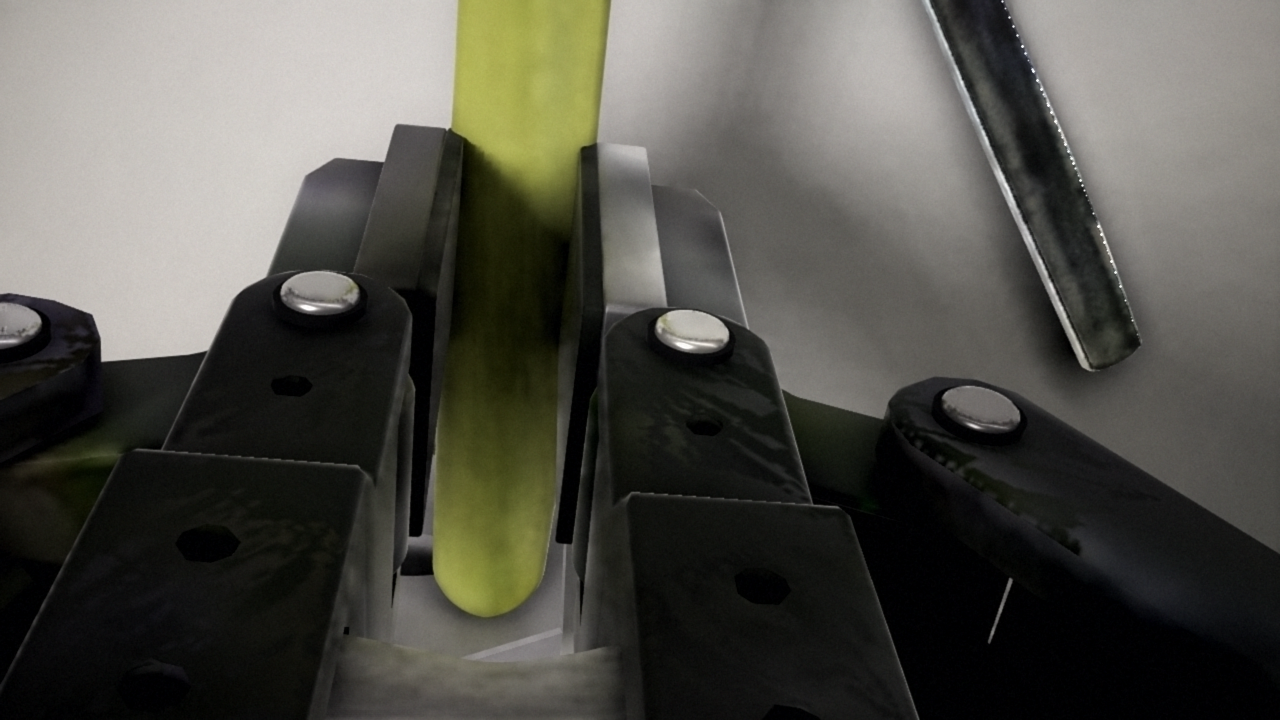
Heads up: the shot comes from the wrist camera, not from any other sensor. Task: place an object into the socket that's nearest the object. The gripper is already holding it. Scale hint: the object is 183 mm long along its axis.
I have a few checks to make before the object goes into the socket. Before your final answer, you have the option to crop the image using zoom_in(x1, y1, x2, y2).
zoom_in(290, 220, 790, 720)
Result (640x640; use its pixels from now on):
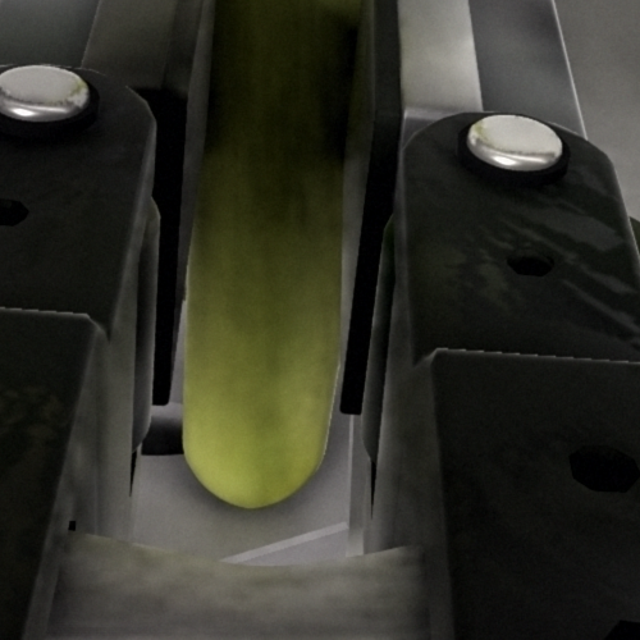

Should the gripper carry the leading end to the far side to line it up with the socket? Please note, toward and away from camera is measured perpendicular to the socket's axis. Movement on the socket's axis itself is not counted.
yes

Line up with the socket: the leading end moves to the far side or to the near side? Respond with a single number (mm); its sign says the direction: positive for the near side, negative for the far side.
-8.6

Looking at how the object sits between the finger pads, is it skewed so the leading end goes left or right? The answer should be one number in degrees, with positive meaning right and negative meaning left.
0

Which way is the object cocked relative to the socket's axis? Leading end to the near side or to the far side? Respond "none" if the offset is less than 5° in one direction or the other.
none

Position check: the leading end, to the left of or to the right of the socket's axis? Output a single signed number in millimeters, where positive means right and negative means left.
+9.6
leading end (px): [251, 484]
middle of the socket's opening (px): [151, 427]
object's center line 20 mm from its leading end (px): [265, 307]
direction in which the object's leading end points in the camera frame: [-0.12, 0.85, 0.51]
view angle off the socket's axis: 51°
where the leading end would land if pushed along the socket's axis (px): [250, 491]
